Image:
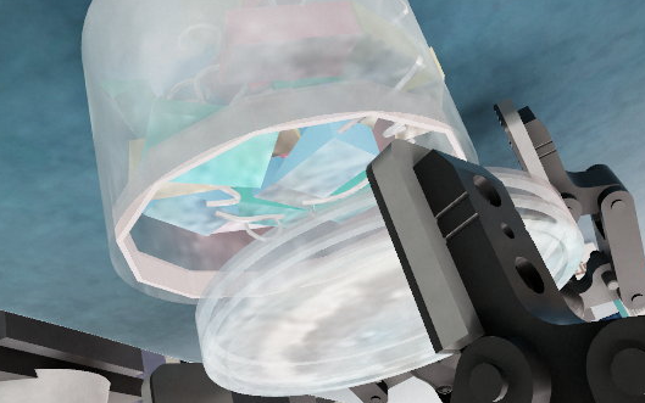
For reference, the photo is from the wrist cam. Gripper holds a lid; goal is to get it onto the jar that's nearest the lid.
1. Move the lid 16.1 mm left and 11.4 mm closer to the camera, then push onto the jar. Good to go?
Not yet. Tilt the lid's tail end 4° farther from the camera, pivoting on its leading end. Then make that move, and push it straight on.

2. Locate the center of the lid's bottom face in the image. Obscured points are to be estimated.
[385, 283]

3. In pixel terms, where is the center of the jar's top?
[304, 225]

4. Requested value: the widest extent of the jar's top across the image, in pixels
360

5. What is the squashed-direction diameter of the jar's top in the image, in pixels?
161

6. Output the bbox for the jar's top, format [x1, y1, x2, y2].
[119, 114, 469, 298]

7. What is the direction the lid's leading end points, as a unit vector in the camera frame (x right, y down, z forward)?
[-0.29, -0.84, 0.46]

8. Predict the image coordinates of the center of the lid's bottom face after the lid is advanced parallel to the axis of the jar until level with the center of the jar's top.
[365, 224]
